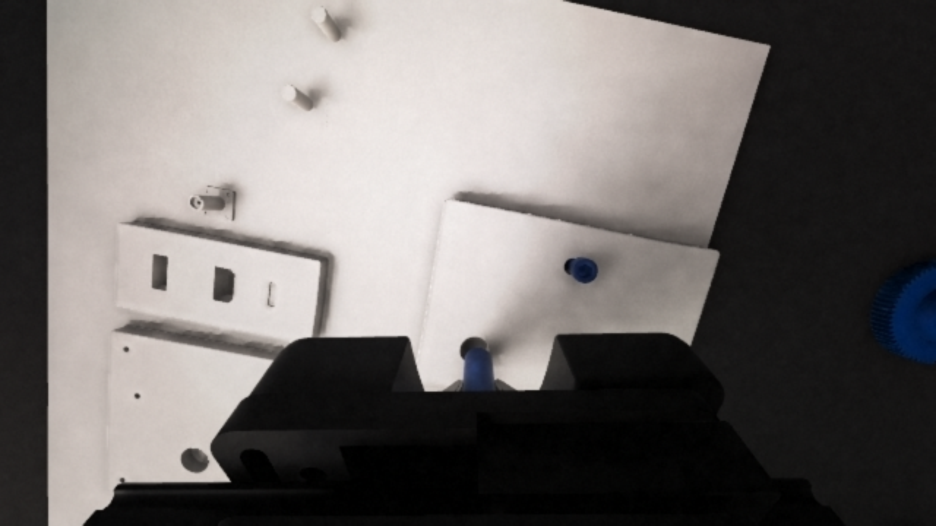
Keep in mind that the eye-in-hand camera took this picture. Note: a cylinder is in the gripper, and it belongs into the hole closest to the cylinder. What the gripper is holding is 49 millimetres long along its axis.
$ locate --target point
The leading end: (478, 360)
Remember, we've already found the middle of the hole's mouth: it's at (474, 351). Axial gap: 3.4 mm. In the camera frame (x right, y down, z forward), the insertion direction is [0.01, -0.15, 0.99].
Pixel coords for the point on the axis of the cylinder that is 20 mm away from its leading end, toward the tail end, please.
(478, 378)
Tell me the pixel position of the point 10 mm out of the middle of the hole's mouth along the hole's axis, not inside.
(474, 358)
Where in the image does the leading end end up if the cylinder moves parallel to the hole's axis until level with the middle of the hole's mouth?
(478, 357)
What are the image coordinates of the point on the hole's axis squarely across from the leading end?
(474, 353)
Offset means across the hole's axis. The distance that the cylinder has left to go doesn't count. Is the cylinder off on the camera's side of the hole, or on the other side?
the other side
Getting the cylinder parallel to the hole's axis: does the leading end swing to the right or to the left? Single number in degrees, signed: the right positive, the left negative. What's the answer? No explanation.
-1
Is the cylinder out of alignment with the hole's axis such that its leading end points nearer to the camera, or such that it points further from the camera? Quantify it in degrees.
1° nearer
